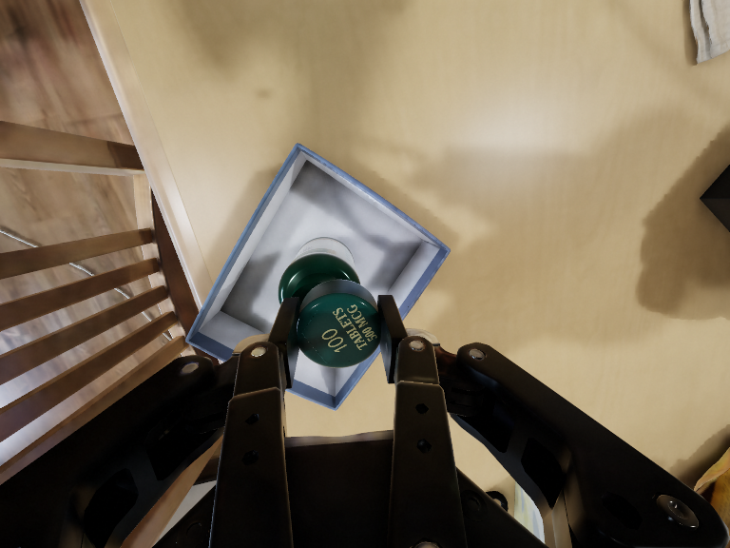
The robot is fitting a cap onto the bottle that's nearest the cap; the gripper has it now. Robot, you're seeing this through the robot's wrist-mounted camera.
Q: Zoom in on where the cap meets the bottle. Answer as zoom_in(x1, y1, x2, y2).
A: zoom_in(270, 250, 430, 410)
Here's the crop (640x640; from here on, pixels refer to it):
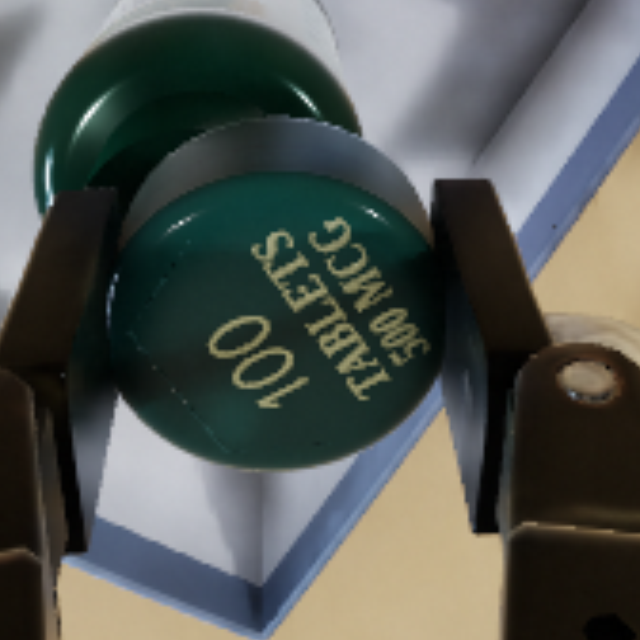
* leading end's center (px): (278,258)
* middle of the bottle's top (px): (192,244)
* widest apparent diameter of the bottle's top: 242 px
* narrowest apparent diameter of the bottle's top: 221 px
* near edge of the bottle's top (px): (198,129)
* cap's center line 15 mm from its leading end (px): (278,324)
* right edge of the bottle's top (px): (312,249)
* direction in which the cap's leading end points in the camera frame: [-0.08, -0.37, 0.92]
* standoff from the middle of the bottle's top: 4.7 mm
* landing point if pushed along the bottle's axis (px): (278,243)
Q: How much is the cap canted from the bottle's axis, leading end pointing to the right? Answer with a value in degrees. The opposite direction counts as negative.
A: 1
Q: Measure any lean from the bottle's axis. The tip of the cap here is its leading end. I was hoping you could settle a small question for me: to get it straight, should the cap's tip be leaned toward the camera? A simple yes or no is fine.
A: No
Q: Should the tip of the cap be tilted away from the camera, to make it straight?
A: Yes
